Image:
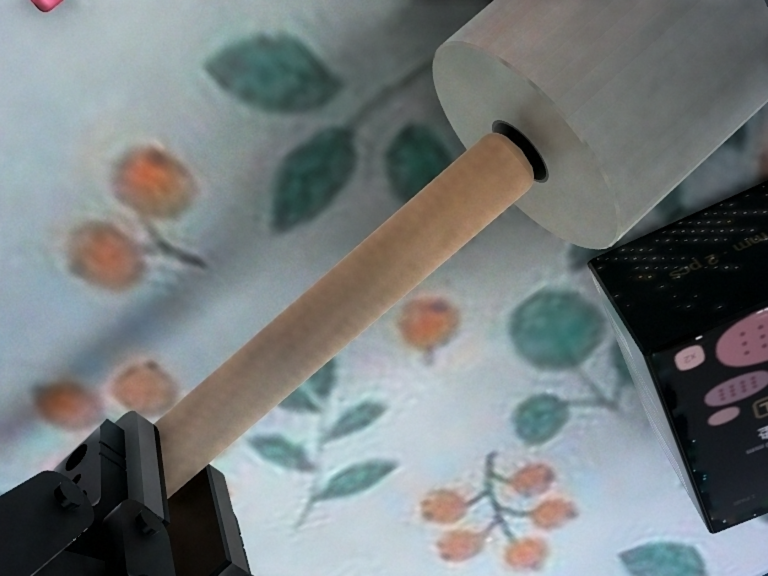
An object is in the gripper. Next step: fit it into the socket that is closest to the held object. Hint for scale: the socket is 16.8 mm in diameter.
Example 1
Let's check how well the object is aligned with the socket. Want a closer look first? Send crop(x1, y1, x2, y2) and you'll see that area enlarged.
crop(360, 30, 650, 320)
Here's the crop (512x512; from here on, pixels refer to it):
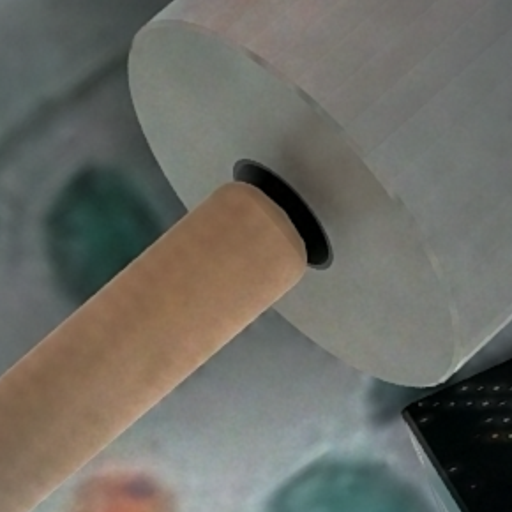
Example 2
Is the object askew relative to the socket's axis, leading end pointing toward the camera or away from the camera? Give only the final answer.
Toward
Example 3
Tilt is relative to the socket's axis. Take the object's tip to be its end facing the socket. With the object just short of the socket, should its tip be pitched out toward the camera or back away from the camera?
Back away from the camera
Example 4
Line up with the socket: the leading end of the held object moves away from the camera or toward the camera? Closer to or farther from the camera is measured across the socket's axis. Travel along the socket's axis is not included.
Away
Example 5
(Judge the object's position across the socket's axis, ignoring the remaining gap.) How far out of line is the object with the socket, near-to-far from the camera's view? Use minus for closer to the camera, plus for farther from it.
-10.6 mm
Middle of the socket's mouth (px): (282, 215)
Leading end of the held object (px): (284, 211)
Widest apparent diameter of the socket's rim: 128 px
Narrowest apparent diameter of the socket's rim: 46 px
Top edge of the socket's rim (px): (239, 166)
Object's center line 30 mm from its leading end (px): (101, 369)
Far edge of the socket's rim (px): (265, 229)
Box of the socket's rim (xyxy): [237, 164, 328, 265]
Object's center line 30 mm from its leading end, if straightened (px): (106, 368)
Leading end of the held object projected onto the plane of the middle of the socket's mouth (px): (304, 193)
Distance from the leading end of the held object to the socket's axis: 10.6 mm
